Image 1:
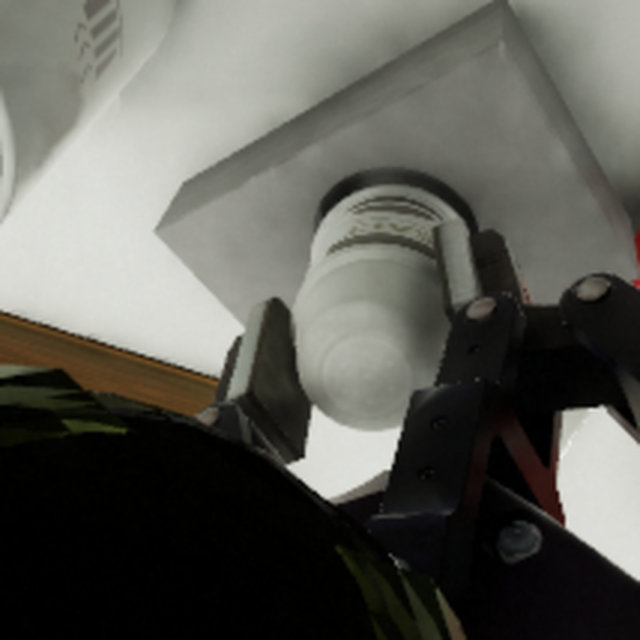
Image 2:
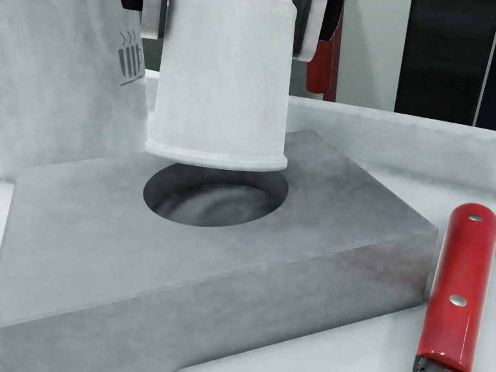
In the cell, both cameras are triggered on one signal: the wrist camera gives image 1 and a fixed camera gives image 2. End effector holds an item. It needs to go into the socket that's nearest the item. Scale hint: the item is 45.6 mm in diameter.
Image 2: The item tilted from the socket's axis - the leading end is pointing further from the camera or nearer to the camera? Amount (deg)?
nearer, 18°
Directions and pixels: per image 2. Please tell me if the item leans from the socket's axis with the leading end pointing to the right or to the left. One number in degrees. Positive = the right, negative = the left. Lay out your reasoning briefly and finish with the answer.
Leading end at [216, 158]
30 mm back along its center line: [227, 63]
If it were straight, that would be at [212, 65]
The difference has a component of 15.0 px to the right
At about 3.32 px/mm, that's 15.0 / 3.32 = 4.5 mm
Its tail end leans asin(4.5 / 30) = 9° that way, so its leading end points to the left
Final answer: -9
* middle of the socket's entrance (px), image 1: [395, 239]
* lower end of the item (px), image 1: [392, 263]
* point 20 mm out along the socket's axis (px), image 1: [386, 283]
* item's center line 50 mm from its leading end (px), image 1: [376, 335]
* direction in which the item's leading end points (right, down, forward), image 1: [0.11, -0.33, 0.94]
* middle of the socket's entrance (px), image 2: [216, 186]
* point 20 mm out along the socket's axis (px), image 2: [214, 130]
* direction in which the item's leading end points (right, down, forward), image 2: [-0.12, 0.98, 0.17]
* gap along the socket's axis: 10.7 mm
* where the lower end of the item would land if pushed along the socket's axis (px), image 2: [217, 187]
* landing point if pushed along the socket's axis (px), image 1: [397, 240]
